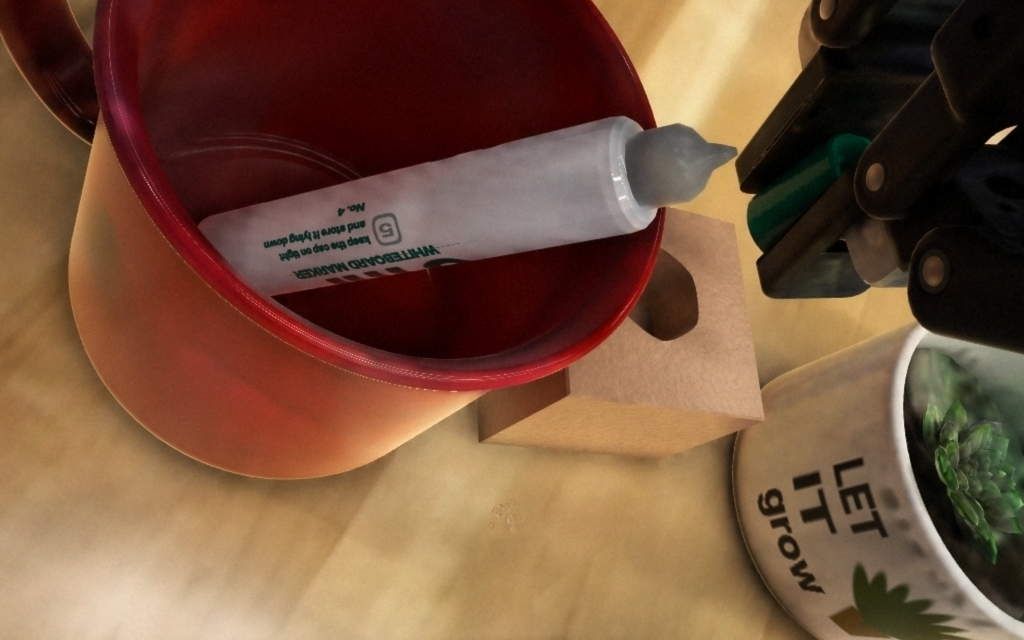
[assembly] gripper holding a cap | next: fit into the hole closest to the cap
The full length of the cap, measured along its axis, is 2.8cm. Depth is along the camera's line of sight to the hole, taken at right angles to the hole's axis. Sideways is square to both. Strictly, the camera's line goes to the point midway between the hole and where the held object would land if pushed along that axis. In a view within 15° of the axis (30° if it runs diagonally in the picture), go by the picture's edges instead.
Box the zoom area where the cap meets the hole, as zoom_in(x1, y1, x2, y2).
zoom_in(550, 100, 830, 380)
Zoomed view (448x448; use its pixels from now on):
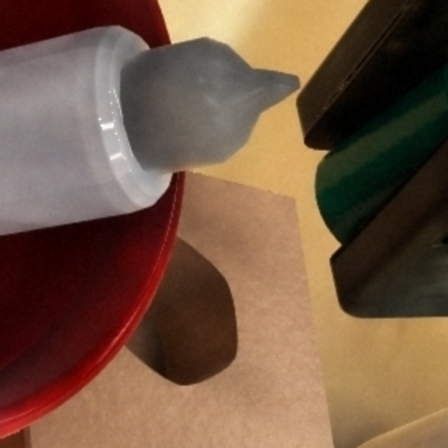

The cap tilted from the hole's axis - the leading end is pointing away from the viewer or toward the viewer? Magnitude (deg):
toward, 1°

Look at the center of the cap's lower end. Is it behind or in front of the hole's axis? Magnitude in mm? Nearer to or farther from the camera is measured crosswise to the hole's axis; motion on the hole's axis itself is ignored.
behind, 7.6 mm

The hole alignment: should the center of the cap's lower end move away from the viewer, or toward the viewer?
toward

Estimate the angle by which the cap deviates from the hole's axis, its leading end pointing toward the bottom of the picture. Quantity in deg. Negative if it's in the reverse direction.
-1
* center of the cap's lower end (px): (359, 207)
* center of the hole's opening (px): (172, 306)
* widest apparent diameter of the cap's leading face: 126 px
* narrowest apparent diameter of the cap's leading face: 78 px
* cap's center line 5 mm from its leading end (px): (390, 189)
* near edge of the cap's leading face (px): (325, 228)
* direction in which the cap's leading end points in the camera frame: [-0.50, 0.34, 0.80]
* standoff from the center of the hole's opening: 29.0 mm
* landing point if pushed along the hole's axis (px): (211, 296)
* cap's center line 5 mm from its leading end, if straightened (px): (389, 189)
